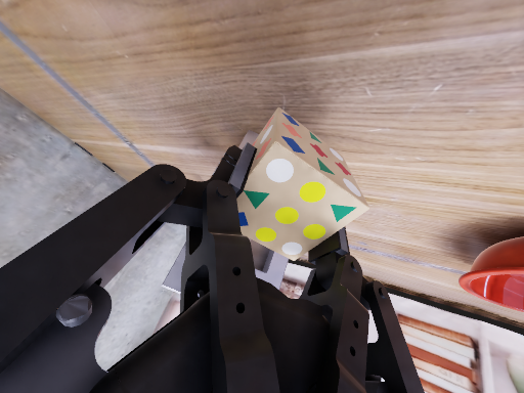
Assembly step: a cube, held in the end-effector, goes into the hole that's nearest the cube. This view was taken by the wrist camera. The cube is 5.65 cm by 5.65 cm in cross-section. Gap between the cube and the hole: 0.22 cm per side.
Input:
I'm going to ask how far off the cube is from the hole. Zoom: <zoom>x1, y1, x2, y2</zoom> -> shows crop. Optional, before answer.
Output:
<zoom>150, 110, 370, 330</zoom>
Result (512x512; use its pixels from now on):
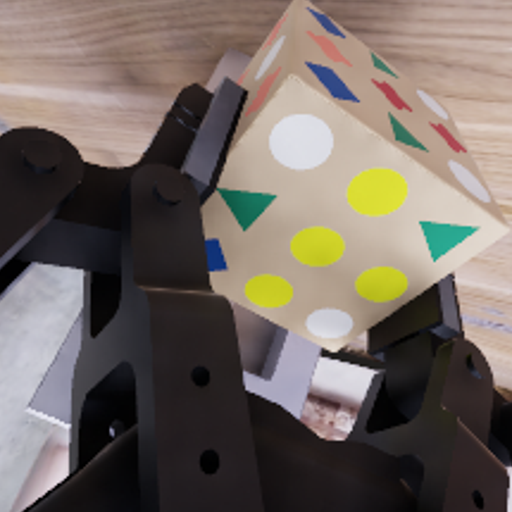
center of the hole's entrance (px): (227,275)
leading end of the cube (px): (257,236)
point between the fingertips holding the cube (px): (315,179)
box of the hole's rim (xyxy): [118, 180, 319, 382]
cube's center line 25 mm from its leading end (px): (308,182)
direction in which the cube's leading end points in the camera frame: [-0.56, 0.63, 0.54]
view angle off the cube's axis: 54°
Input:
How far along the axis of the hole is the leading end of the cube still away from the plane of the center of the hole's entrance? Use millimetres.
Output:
Unclear at this size: about 39 to 58 mm. A closer look would settle it.
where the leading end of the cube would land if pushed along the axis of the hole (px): (229,274)
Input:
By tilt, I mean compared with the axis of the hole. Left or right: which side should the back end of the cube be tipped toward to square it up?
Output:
Left
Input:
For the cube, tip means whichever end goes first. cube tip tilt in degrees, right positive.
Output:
-22
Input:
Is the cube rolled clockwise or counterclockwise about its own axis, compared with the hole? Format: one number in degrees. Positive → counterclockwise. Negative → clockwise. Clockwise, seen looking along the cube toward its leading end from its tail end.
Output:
4
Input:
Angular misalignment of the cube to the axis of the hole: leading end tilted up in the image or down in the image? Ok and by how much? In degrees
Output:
down, 22°
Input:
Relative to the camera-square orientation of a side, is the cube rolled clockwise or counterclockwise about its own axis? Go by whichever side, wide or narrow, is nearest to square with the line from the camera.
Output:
counterclockwise
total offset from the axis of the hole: 0.9 mm
